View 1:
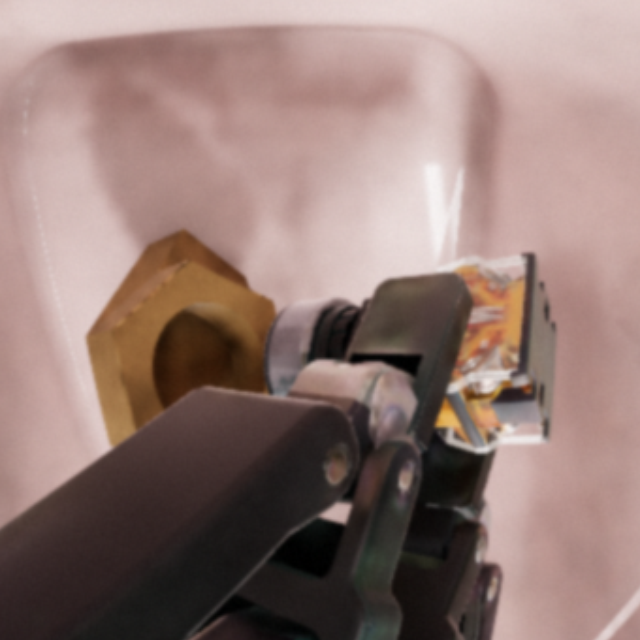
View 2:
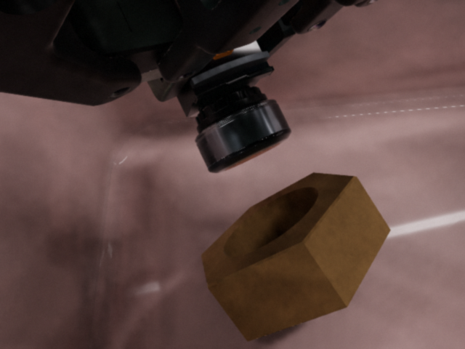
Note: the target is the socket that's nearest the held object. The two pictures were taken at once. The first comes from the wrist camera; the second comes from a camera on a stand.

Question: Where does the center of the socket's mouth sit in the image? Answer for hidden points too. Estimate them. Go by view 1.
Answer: (213, 369)
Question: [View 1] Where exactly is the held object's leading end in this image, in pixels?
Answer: (298, 364)
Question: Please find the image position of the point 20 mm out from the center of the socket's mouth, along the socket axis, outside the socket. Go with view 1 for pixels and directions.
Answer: (255, 366)
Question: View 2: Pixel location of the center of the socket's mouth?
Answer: (269, 219)
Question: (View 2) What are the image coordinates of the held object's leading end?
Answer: (252, 157)
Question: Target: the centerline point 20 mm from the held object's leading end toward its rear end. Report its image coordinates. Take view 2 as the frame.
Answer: (229, 110)
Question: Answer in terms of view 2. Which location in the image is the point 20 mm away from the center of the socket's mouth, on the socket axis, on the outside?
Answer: (237, 173)
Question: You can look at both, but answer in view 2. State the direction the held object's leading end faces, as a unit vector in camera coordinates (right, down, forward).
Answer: [0.44, 0.90, -0.02]
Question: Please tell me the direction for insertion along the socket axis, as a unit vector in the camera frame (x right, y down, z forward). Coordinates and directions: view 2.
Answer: [0.56, 0.82, 0.12]
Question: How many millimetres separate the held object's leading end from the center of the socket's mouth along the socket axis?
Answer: 20.1 mm
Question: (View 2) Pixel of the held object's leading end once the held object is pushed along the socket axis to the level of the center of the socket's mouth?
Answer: (281, 199)
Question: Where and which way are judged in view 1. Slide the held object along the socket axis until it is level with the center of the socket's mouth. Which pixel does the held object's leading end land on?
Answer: (254, 368)
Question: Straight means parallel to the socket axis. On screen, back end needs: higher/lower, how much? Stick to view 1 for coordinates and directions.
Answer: Higher, 3°
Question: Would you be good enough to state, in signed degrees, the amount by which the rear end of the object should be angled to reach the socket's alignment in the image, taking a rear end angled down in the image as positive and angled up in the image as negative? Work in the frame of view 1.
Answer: -3°
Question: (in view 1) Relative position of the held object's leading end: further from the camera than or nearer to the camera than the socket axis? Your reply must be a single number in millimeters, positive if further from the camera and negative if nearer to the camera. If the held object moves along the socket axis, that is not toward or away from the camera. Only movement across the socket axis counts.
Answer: 14.9
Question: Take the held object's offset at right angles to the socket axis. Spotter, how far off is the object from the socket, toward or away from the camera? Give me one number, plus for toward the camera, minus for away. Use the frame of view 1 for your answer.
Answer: -14.9 mm
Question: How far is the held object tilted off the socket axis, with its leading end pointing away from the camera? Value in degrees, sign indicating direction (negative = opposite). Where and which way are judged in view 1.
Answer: -11
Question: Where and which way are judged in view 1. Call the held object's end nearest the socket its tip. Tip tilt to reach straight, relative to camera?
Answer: 11° away from the camera.
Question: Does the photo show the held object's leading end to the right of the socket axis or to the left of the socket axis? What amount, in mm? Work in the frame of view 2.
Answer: Right, 7.9 mm
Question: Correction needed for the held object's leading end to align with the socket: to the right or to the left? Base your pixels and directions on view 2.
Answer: Left
